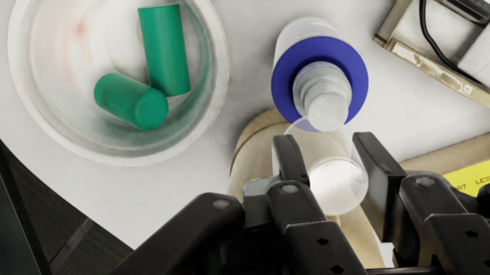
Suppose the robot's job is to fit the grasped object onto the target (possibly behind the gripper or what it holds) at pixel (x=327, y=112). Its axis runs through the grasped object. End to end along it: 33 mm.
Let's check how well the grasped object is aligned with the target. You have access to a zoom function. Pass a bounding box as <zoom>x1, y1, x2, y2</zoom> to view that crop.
<zoom>220, 70, 390, 240</zoom>
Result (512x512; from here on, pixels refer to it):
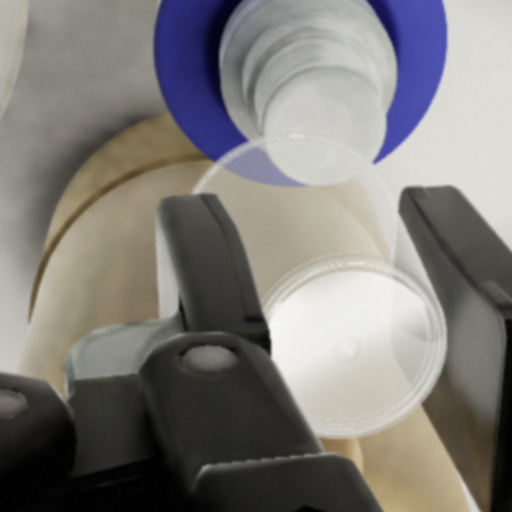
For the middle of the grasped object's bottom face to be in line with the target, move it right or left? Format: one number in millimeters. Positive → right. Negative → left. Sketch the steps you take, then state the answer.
Leading end at [288, 236], target at [323, 127]
Gap along the axis ≈ 27.1 mm
Pushed straight on, it lands at [277, 172]
Its miss has a component of 55.1 px left
Scale that way ≈ 7.21 px/mm
Offset = 55.1 / 7.21 = 7.6 mm
Answer: +7.6
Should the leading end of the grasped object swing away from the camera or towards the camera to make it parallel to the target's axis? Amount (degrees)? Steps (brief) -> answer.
Leading end at [288, 236]
30 mm back along its center line: [341, 337]
If it were straight, that would be at [305, 333]
The difference has a component of 12.7 px away from the camera
At about 8.75 px/mm, that's 12.7 / 8.75 = 1.5 mm
Its back end leans asin(1.5 / 30) = 3° that way, so its leading end points towards the camera
Answer: away, 3°
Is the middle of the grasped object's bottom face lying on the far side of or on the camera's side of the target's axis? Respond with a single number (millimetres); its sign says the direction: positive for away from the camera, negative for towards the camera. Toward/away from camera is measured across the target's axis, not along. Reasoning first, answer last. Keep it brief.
Leading end at [288, 236], target at [323, 127]
Gap along the axis ≈ 27.1 mm
Pushed straight on, it lands at [277, 172]
Its miss has a component of 32.9 px away from the camera
Scale that way ≈ 6.8 px/mm
Offset = 32.9 / 6.8 = 4.8 mm
Answer: +4.8
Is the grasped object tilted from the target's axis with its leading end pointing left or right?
left
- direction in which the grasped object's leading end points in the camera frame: [-0.05, -0.33, 0.94]
